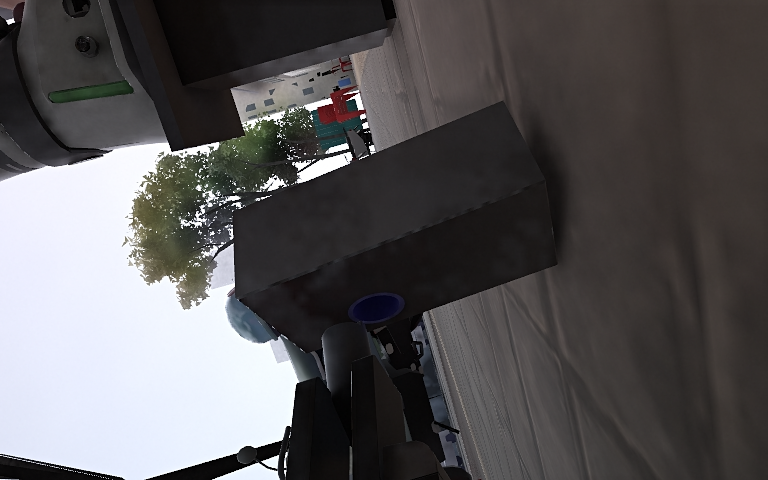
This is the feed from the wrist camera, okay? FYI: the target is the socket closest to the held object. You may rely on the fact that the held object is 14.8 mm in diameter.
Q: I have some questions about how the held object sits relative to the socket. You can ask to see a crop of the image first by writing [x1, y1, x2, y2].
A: [230, 240, 460, 470]
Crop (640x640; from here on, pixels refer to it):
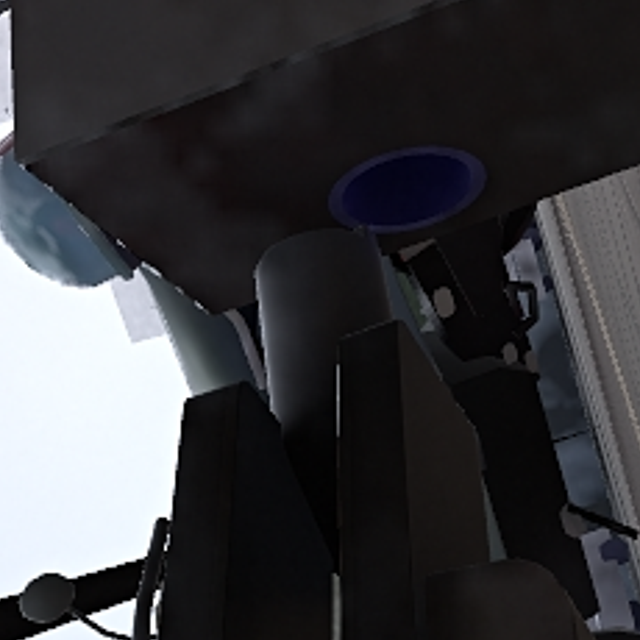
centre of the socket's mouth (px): [407, 191]
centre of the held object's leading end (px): [317, 248]
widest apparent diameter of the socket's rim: 134 px
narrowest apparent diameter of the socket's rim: 67 px
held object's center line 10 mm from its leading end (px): [329, 327]
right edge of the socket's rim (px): [473, 177]
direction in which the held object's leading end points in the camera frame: [-0.18, -0.78, 0.60]
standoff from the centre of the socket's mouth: 7.4 mm
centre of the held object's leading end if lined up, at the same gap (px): [419, 244]
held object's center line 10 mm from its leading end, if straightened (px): [331, 327]
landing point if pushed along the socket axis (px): [308, 194]

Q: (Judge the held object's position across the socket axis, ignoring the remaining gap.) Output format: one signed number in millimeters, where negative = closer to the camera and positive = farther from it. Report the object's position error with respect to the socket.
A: -4.1

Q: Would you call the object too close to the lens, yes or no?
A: Yes
